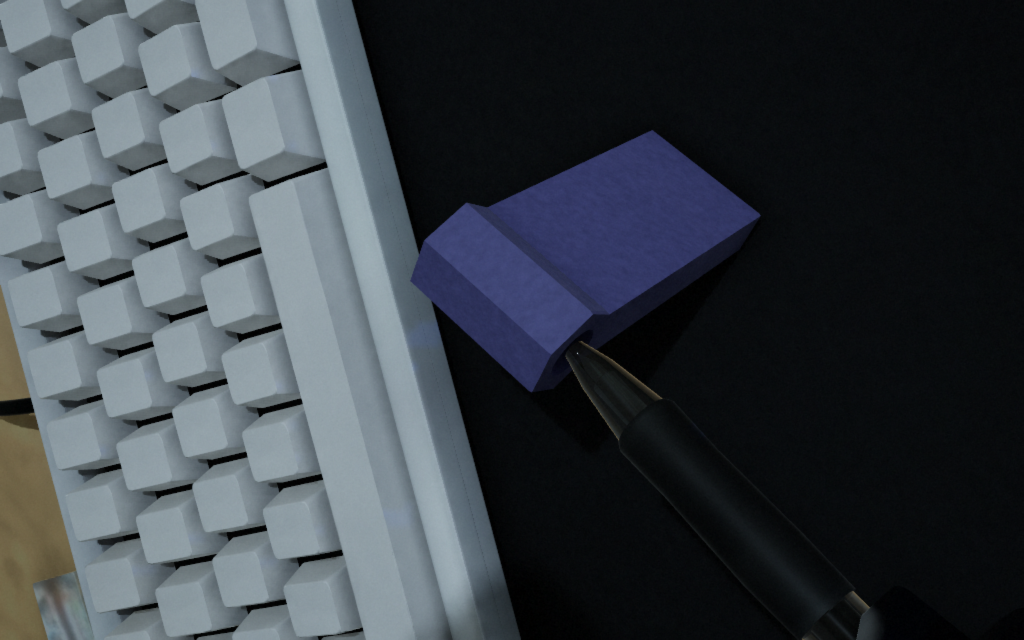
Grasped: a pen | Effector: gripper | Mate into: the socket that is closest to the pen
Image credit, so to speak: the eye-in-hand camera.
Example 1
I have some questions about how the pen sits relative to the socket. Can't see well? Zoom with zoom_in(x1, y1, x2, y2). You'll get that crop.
zoom_in(500, 240, 730, 470)
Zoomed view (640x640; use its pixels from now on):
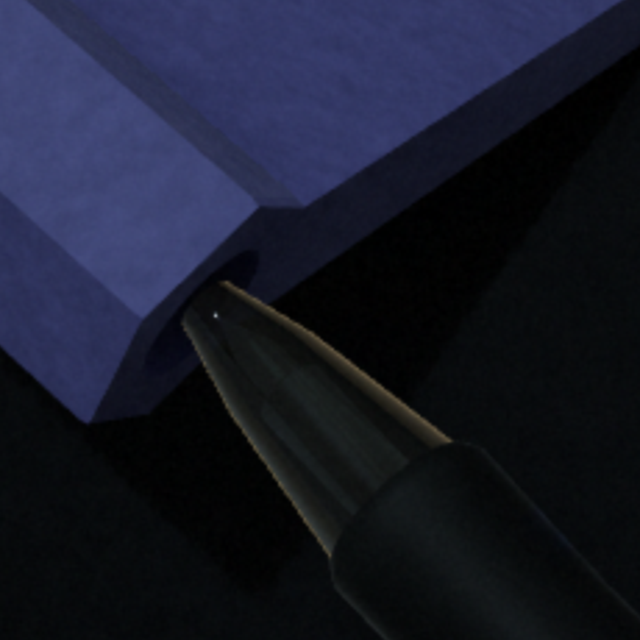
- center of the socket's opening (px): (201, 314)
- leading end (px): (206, 304)
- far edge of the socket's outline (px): (217, 327)
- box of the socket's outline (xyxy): [142, 249, 260, 378]
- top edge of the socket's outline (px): (258, 250)
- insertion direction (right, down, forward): [-0.71, -0.64, 0.31]
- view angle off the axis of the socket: 76 deg
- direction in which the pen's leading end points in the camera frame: [-0.61, -0.65, 0.45]
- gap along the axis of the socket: 1.1 mm
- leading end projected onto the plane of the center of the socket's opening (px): (193, 293)
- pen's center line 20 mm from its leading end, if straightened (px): (464, 535)
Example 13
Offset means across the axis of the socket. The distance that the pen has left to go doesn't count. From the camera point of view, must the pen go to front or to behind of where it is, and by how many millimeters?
To behind, 4.8 mm
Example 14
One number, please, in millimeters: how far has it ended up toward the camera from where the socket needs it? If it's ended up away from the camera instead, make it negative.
+4.8 mm
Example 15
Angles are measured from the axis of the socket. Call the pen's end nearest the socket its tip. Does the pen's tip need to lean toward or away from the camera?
It needs to lean toward the camera.
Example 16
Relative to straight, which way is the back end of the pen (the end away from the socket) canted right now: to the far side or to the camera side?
Camera side
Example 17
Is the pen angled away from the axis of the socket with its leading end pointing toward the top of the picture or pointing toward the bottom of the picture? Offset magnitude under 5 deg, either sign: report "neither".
neither
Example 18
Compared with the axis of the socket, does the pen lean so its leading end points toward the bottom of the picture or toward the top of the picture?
up
